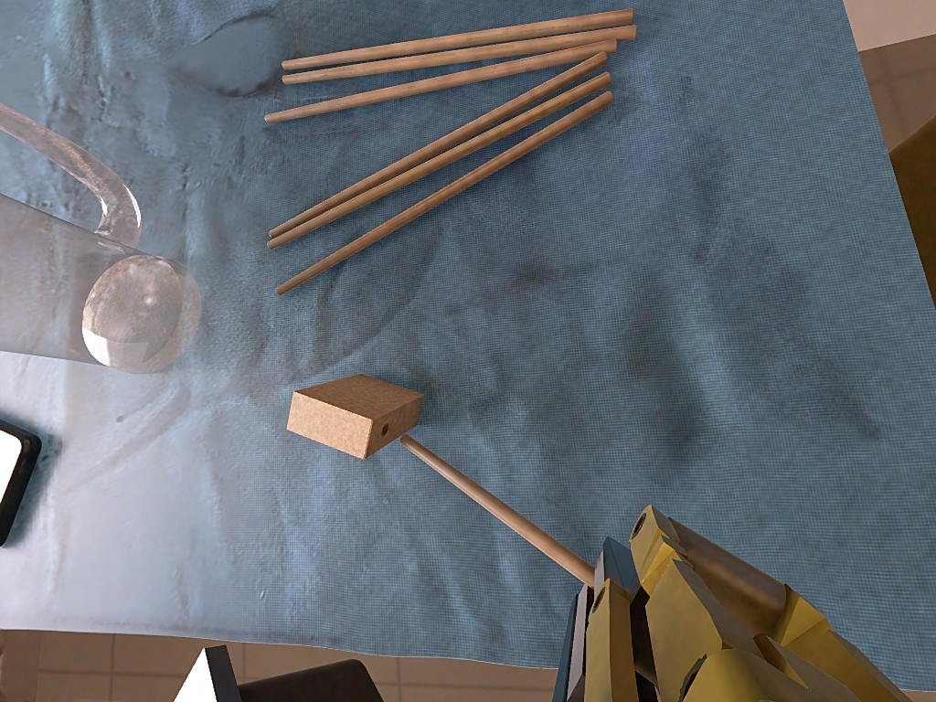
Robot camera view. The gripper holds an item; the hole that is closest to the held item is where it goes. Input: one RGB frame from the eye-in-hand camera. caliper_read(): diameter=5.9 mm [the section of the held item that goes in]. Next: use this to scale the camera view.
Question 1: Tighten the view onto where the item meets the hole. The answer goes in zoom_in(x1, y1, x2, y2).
zoom_in(360, 380, 460, 480)
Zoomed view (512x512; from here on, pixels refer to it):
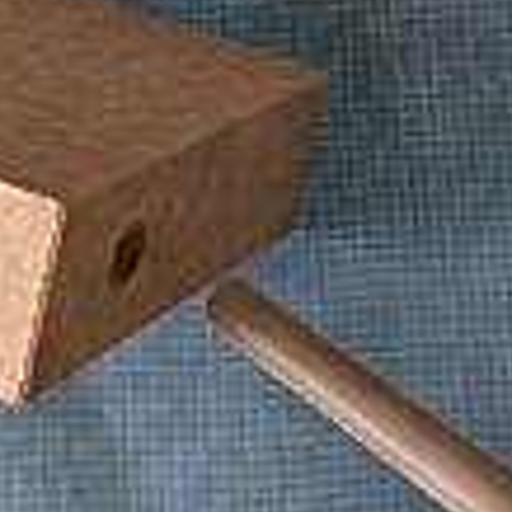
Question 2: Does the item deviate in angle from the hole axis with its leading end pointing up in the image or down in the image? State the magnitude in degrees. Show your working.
Leading end at x=220, y=296
20 mm back along its center line: x=377, y=411
If it were straight, that would be at x=414, y=367
The difference has a component of 53.7 px down in the image
At about 11.39 px/mm, that's 53.7 / 11.39 = 4.7 mm
Its back end leans asin(4.7 / 20) = 14° that way, so its leading end points up in the image
Answer: 14° up
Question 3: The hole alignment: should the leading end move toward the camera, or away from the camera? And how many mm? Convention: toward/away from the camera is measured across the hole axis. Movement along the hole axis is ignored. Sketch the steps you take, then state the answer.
Leading end at x=220, y=296, hole at x=128, y=255
Gap along the axis ≈ 6.7 mm
Pushed straight in, it lands at x=157, y=273
Its miss has a component of 34.0 px away from the camera
Scale that way ≈ 3.93 px/mm
Offset = 34.0 / 3.93 = 8.7 mm
Answer: 8.7 mm toward
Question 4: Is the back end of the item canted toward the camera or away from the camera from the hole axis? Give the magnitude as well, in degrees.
11° toward
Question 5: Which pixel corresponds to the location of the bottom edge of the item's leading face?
x=205, y=320
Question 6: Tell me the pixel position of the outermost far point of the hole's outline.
x=141, y=259
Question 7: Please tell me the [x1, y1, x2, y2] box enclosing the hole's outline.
[109, 220, 146, 289]
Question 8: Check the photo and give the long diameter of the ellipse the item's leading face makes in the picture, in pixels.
57
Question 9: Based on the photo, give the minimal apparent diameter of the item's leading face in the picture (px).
26
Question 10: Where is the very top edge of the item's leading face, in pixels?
x=235, y=272
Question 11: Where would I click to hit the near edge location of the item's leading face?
x=208, y=290
